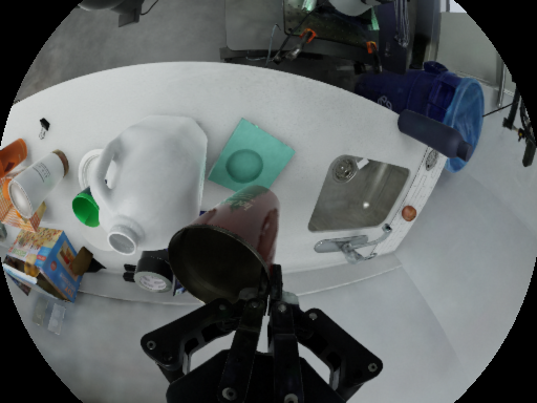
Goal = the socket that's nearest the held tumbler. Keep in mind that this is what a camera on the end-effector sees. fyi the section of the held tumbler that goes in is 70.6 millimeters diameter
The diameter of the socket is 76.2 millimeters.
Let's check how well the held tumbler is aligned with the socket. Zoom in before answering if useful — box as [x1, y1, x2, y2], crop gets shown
[80, 90, 330, 340]
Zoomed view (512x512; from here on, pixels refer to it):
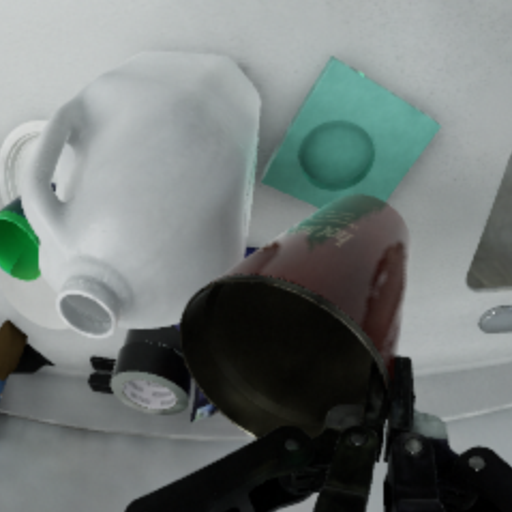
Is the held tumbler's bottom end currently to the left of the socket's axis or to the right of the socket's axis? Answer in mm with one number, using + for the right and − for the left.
0.6
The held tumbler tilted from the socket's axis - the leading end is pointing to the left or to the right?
right
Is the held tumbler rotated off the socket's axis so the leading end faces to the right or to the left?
right
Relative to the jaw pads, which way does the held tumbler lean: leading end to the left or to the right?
right
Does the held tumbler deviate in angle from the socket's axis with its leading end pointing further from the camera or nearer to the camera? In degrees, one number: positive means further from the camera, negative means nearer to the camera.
21
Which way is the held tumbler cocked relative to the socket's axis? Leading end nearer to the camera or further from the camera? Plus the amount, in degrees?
further, 21°
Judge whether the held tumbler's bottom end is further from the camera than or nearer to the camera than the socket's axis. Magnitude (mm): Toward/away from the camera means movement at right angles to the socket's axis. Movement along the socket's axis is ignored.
Unclear from this view: somewhere between 5.0 mm nearer and 6.0 mm further. A closer look or another angle would help.
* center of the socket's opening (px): [336, 157]
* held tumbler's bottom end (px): [361, 242]
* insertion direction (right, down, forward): [-0.22, -0.58, 0.79]
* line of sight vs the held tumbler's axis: 26°
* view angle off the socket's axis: 26°
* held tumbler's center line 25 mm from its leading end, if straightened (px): [368, 266]
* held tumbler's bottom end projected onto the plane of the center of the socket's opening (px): [337, 155]
